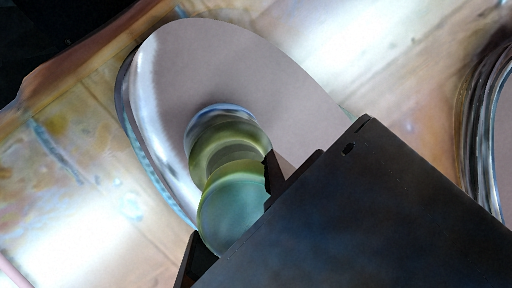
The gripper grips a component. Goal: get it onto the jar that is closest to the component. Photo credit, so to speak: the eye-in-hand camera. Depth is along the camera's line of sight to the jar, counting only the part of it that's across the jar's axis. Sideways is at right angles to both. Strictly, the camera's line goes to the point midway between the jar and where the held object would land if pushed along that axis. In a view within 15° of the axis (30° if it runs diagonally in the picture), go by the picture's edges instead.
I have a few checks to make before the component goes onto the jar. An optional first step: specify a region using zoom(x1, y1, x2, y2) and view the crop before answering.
zoom(160, 130, 310, 280)
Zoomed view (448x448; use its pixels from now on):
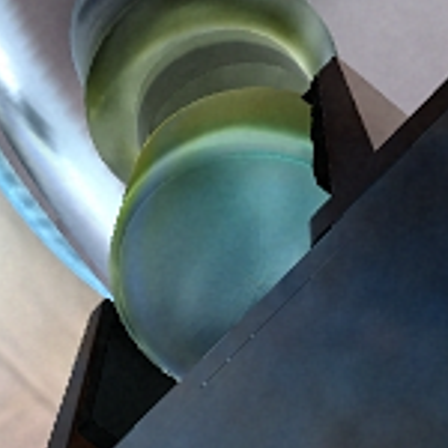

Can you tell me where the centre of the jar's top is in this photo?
(241, 154)

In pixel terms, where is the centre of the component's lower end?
(266, 218)

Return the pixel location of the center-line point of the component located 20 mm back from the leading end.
(260, 273)

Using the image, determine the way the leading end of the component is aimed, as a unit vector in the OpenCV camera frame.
[0.02, -0.28, 0.96]

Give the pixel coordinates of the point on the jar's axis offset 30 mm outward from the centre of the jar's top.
(274, 227)

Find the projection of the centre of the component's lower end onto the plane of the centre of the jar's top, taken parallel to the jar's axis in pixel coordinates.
(234, 146)

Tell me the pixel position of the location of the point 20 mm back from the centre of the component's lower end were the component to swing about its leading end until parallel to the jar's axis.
(292, 278)

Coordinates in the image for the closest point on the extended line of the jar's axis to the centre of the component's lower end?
(273, 226)

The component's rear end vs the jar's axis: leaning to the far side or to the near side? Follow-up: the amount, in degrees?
near side, 8 degrees

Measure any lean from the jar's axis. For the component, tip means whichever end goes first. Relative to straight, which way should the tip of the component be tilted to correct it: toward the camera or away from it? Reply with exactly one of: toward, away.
toward

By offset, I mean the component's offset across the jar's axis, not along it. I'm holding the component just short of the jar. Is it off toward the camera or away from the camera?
It's off toward the camera.

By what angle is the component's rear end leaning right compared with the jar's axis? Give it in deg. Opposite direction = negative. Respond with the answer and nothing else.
-12

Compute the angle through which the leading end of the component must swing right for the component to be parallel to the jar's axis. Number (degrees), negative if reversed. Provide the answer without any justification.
-12
